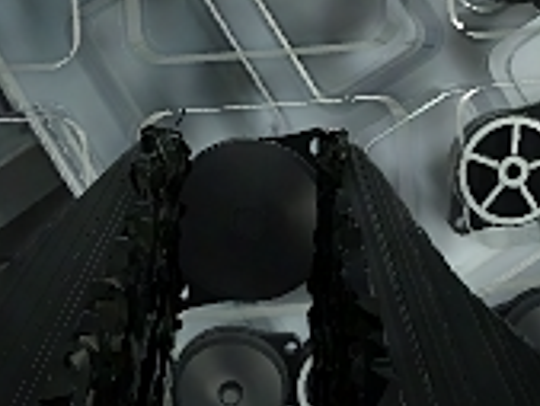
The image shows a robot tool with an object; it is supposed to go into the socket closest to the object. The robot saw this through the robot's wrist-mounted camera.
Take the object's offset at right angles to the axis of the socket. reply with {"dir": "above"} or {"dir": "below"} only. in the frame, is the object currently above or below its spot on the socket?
{"dir": "above"}
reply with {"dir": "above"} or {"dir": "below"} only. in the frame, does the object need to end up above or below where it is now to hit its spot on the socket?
{"dir": "below"}
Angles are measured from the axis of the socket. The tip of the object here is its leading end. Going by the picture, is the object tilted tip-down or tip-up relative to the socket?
tip-down
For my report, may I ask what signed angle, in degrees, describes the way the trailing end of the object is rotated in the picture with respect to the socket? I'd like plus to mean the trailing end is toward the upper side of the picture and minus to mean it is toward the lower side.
+8°
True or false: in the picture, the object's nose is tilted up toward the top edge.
False
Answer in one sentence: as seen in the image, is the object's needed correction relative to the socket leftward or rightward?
Its needed correction is rightward.
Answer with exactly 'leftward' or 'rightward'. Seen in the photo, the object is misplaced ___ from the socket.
leftward
